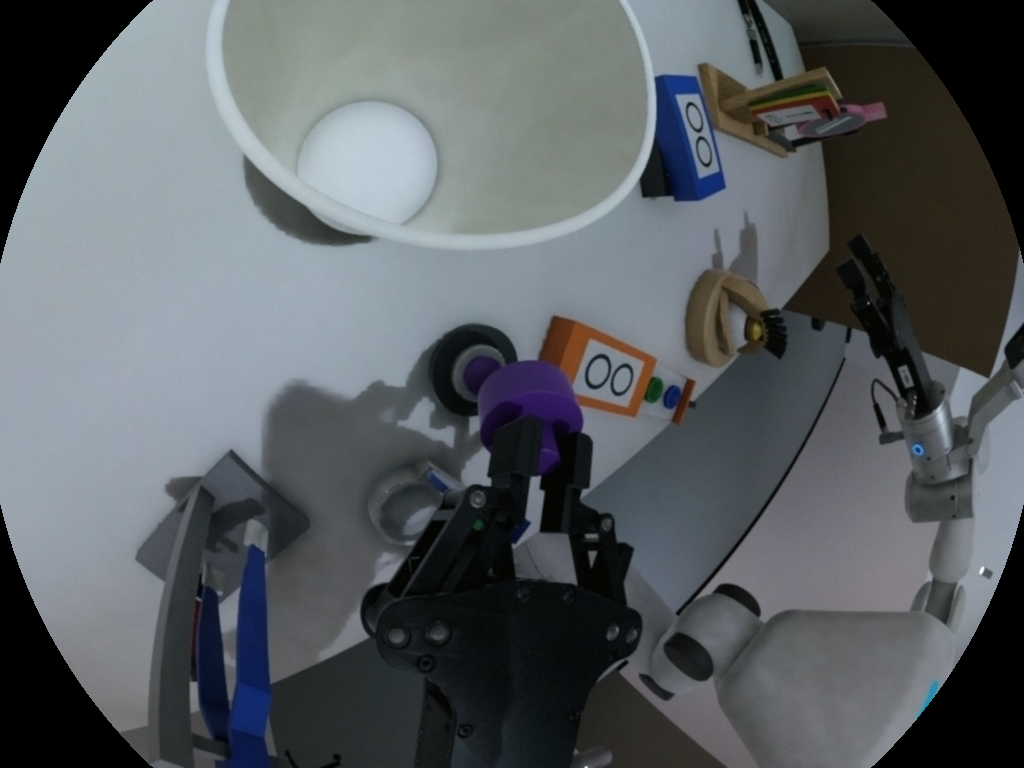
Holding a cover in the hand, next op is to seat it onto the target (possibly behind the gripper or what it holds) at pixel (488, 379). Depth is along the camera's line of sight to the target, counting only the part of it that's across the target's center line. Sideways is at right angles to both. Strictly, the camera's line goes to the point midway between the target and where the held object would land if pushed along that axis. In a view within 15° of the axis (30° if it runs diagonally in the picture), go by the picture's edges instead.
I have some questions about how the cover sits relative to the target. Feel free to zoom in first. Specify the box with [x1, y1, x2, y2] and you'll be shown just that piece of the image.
[390, 290, 620, 520]
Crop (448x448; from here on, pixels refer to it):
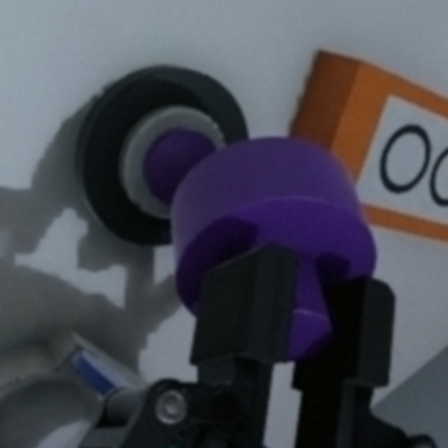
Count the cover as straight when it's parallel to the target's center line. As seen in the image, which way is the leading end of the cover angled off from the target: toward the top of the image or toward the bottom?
top
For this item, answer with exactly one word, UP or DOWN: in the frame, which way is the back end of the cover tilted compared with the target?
DOWN
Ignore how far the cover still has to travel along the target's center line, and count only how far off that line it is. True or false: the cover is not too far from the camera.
True
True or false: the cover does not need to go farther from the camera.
False
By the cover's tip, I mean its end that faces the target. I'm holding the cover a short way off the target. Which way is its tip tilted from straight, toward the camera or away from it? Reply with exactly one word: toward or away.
away
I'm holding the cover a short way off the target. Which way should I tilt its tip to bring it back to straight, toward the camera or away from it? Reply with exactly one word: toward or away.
toward
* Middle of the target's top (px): (192, 174)
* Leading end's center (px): (264, 211)
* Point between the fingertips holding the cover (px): (301, 279)
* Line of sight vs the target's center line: 33°
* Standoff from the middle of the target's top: 33.3 mm
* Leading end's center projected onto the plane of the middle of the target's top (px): (189, 166)
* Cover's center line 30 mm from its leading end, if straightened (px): (359, 269)
